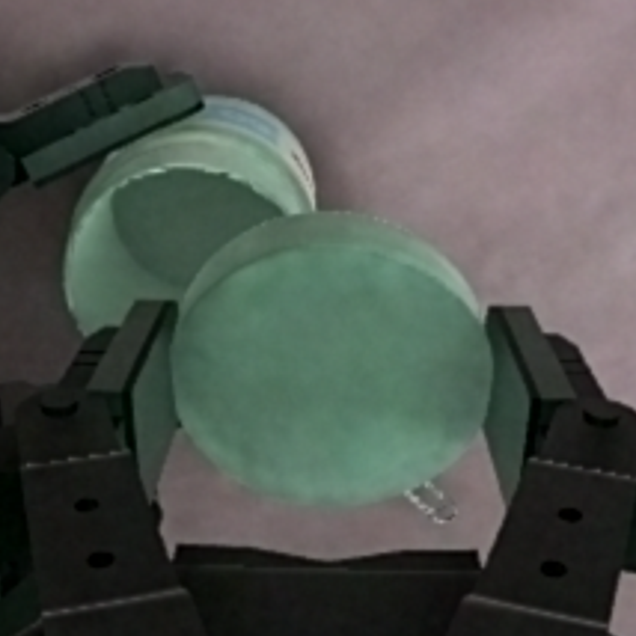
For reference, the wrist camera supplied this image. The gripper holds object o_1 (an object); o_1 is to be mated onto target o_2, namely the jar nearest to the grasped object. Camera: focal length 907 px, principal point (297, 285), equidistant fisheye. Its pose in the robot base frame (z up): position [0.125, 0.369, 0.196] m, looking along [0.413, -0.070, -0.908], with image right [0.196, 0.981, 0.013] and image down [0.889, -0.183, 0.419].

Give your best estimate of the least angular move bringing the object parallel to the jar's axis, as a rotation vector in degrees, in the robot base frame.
[-5, -5, 0]
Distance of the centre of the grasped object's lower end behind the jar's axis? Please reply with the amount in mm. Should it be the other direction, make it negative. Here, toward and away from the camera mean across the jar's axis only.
7.4
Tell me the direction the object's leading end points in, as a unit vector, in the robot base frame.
[-0.08, 0.08, -0.99]
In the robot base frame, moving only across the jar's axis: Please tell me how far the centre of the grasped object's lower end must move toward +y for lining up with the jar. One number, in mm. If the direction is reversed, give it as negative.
-23.9
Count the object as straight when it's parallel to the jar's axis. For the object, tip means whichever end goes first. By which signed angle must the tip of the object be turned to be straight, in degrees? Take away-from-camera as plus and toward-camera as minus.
+5.8°
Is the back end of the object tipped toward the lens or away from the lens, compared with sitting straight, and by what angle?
Away from the lens, 5.8°
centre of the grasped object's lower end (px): (330, 346)
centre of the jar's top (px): (184, 281)
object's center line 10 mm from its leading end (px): (328, 380)
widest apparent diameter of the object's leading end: 305 px
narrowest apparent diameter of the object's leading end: 253 px
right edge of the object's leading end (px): (480, 359)
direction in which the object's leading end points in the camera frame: [0.05, -0.50, 0.86]
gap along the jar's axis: 7.6 mm
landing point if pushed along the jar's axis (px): (328, 326)
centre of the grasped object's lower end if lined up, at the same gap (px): (179, 299)
